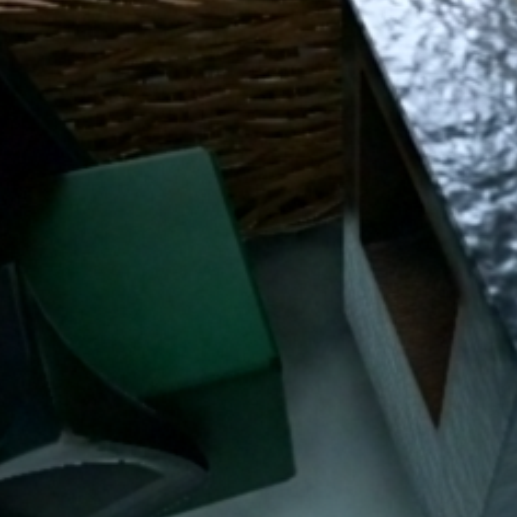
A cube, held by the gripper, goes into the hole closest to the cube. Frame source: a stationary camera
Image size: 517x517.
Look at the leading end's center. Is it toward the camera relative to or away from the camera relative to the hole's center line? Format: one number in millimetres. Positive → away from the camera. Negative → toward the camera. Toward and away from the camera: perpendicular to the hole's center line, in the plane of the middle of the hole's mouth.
11.4
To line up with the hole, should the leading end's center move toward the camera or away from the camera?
Toward
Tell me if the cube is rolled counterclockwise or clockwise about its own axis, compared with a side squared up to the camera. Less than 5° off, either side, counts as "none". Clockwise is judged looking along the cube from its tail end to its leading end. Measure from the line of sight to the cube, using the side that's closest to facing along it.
Counterclockwise
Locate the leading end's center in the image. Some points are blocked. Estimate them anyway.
[258, 320]
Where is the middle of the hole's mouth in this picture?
[401, 260]
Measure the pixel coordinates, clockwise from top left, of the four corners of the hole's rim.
[360, 65], [461, 289], [437, 435], [359, 240]
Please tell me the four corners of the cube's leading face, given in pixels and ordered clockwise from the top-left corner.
[211, 140], [283, 364], [299, 480], [240, 287]
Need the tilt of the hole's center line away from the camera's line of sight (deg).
77.1°
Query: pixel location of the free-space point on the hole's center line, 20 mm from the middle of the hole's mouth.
[299, 285]
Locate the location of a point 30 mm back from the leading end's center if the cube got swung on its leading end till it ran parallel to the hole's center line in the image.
[96, 360]
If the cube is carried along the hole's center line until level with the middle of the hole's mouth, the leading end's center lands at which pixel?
[394, 286]
